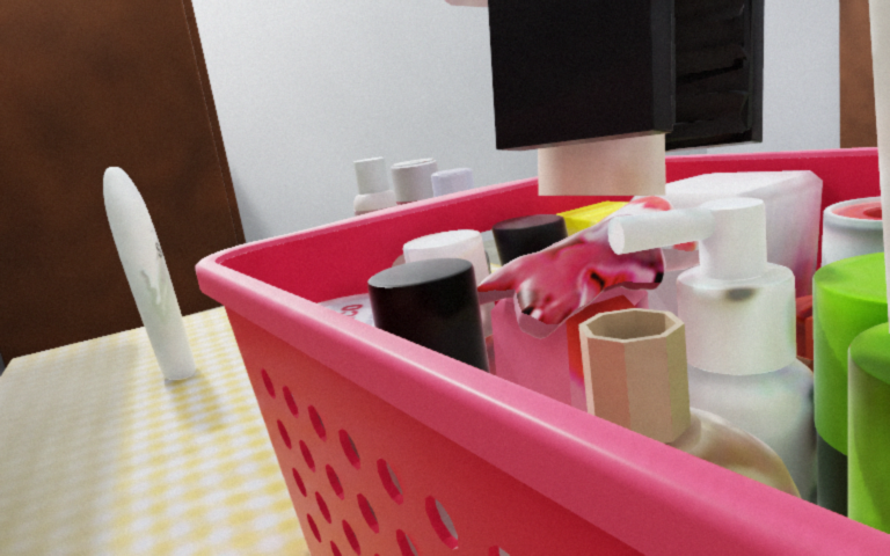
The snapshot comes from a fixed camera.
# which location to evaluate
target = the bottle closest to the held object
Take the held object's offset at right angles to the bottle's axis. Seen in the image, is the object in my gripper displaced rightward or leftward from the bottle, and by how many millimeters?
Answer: Leftward, 3.2 mm
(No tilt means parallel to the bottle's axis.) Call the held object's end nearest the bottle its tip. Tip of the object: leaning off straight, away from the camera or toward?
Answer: Toward
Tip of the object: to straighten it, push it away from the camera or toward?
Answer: Away
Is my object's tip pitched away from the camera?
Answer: No.
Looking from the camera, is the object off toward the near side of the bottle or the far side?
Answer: Far side
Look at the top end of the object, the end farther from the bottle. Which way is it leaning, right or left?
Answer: Right
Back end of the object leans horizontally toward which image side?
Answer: Right
